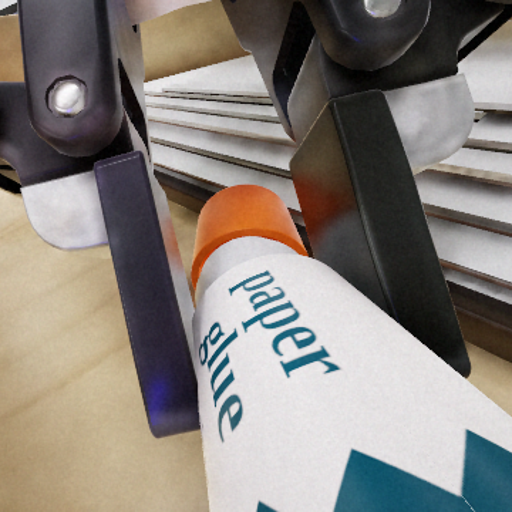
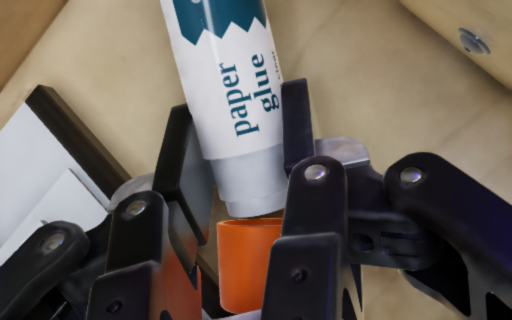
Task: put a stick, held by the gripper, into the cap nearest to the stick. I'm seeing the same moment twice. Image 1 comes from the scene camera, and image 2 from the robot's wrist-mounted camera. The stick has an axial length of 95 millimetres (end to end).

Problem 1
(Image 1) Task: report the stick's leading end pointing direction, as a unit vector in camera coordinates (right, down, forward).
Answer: [-0.05, -0.37, 0.93]

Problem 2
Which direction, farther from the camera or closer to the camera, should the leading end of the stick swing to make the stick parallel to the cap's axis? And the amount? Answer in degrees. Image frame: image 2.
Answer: Closer, 12.0°

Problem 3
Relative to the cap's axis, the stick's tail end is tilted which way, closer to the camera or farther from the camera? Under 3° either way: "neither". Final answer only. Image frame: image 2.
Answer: Closer

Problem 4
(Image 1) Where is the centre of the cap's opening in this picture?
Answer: [249, 278]

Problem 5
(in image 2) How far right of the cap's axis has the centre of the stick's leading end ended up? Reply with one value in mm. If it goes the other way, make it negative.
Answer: -0.1

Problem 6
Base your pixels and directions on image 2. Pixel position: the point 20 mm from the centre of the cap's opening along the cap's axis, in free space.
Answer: [263, 152]

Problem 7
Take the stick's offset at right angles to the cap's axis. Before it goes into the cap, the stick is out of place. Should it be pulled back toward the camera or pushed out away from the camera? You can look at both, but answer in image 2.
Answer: Pushed out

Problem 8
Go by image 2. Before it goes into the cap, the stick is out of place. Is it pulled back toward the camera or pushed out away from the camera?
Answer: Pulled back

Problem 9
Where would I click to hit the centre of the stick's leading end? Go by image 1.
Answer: [247, 282]

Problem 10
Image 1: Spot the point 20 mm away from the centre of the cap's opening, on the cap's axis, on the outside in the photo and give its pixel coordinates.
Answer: [258, 350]

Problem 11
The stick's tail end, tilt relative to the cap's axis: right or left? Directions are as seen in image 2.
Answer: Left

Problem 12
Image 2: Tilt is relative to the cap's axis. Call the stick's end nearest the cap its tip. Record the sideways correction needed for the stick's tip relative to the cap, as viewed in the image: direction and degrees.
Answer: Left, 13.0°

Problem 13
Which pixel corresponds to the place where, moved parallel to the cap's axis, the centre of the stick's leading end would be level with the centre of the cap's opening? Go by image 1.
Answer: [245, 266]

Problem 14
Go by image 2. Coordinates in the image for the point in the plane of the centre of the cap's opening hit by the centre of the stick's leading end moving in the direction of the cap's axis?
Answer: [264, 223]

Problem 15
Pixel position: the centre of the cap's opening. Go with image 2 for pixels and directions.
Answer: [264, 221]

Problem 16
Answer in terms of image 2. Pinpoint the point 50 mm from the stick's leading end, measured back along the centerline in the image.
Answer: [218, 27]

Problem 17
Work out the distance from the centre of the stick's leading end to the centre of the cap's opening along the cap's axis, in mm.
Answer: 5.3 mm

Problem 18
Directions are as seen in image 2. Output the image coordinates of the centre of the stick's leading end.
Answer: [264, 204]

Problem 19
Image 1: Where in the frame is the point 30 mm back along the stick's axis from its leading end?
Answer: [303, 389]

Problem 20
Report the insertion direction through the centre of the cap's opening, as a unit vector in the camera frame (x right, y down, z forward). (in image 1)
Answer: [0.08, -0.61, 0.79]

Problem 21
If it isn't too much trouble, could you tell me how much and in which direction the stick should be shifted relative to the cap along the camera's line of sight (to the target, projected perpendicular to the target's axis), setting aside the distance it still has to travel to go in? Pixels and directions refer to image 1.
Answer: 3.6 mm away from the camera

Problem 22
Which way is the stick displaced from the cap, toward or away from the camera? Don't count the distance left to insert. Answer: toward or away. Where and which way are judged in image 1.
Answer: toward
